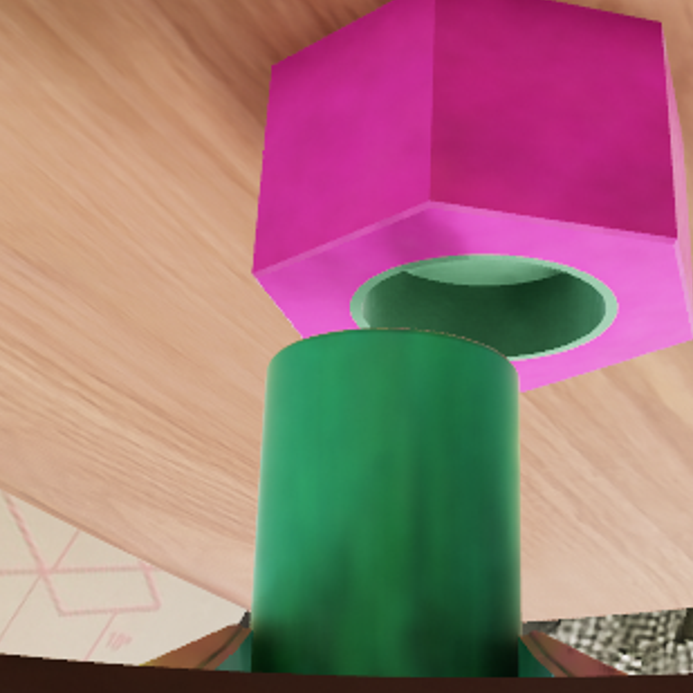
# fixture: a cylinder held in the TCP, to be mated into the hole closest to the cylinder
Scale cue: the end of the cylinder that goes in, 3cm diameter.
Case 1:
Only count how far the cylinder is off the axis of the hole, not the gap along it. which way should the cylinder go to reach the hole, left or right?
right

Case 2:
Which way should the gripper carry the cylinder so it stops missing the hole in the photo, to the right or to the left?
It should carry it to the right.

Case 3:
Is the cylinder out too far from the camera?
No

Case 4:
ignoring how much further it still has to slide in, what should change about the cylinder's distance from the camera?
make it farther

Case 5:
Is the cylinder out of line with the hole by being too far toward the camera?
Yes
